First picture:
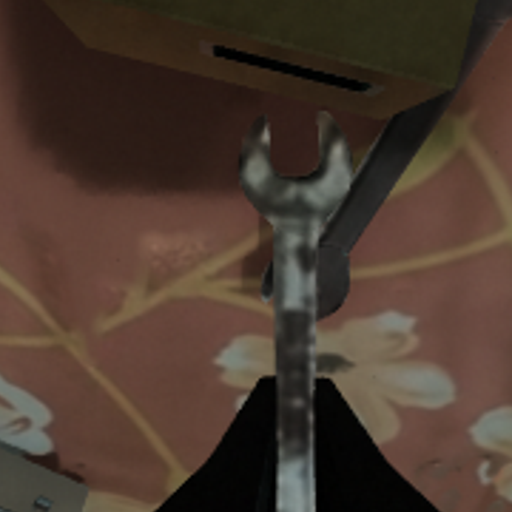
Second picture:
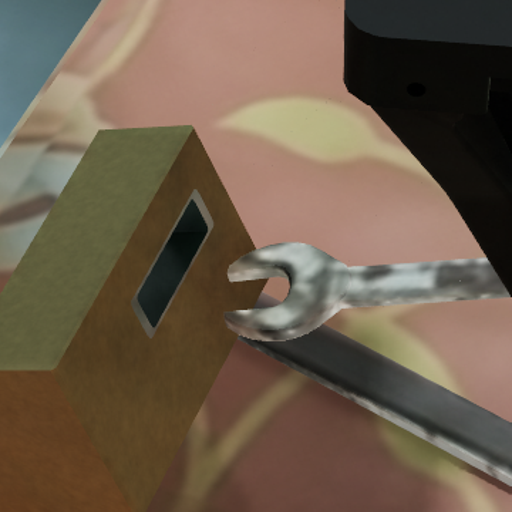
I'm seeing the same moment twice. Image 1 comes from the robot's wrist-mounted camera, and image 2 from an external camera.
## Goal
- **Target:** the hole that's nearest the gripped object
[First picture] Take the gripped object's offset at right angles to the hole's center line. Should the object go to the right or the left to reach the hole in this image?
The left
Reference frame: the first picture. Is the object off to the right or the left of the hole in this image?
The right
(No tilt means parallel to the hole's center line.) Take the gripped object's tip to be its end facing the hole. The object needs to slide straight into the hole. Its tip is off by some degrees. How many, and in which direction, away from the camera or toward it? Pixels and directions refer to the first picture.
11 degrees, toward the camera.
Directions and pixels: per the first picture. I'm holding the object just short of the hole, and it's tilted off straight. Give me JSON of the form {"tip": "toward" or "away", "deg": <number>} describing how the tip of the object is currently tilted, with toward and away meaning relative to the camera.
{"tip": "toward", "deg": 11}
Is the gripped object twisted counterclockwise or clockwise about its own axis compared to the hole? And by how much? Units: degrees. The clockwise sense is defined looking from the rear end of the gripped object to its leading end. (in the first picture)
7° counterclockwise
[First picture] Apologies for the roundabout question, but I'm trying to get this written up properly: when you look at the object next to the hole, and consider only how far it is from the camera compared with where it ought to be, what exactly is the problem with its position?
It's too far from the camera
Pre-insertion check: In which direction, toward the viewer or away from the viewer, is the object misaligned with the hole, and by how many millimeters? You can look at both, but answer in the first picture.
Away from the viewer, 11 mm
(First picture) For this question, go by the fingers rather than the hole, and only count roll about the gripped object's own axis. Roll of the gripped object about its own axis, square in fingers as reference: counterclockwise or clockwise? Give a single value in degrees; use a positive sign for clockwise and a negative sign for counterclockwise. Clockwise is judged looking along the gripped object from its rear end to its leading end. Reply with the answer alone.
-1
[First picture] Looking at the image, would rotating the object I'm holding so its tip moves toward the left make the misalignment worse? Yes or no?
Yes
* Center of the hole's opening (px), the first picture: [290, 69]
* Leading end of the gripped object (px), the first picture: [294, 111]
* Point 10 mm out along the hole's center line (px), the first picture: [275, 134]
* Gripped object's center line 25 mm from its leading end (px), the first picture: [293, 253]
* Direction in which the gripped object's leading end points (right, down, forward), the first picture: [-0.01, -0.97, -0.23]
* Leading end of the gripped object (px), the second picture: [225, 295]
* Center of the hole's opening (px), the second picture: [173, 262]
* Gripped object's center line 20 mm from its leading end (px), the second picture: [343, 288]
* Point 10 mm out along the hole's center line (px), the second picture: [224, 261]
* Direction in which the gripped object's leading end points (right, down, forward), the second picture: [-0.94, 0.07, 0.33]
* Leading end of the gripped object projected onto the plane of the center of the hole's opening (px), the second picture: [204, 295]
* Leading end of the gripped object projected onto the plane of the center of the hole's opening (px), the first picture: [300, 86]
